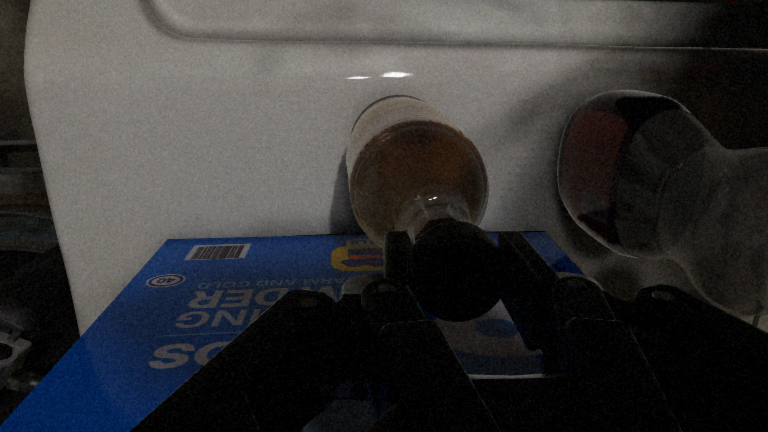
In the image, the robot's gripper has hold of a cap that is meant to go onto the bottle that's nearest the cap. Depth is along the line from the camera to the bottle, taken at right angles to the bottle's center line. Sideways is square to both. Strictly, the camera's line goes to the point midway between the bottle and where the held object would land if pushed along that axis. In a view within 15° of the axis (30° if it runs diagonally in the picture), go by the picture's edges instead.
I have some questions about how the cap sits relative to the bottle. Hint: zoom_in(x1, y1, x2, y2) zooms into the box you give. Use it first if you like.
zoom_in(370, 150, 530, 310)
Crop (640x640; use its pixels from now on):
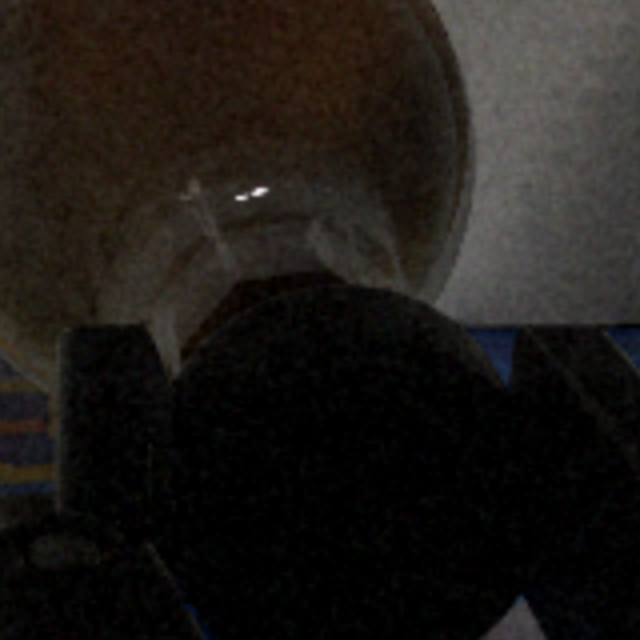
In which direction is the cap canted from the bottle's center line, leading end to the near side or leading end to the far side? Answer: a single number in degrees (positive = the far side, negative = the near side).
2
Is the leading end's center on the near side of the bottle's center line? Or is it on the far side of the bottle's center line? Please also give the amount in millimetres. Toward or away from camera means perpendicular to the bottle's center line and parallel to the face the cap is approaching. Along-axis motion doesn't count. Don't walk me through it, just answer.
2.2 mm to the near side
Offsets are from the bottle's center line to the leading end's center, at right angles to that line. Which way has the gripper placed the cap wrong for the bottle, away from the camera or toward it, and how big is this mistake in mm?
Toward the camera, 2.2 mm.
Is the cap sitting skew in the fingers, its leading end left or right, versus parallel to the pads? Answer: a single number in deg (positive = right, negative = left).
-1
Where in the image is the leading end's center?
[332, 455]
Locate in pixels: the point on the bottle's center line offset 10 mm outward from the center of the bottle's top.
[312, 422]
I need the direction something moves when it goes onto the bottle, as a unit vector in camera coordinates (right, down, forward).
[-0.06, -0.34, 0.94]
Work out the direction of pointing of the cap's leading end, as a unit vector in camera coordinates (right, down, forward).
[-0.05, -0.32, 0.95]
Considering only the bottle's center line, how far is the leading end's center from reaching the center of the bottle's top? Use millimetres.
21.4 mm
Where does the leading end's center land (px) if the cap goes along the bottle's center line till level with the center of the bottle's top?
[287, 356]
